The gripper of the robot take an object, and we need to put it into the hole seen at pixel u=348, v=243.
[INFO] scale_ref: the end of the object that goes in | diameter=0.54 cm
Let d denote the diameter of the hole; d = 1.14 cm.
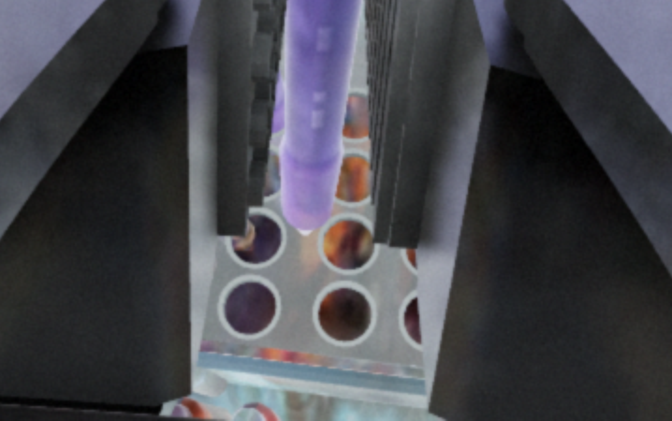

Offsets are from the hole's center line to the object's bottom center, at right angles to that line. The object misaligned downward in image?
No
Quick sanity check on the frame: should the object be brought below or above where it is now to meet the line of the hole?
Below
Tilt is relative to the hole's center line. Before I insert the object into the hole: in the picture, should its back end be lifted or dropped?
Dropped
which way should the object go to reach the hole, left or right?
right
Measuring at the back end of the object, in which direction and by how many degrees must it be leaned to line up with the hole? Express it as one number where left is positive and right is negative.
+5°
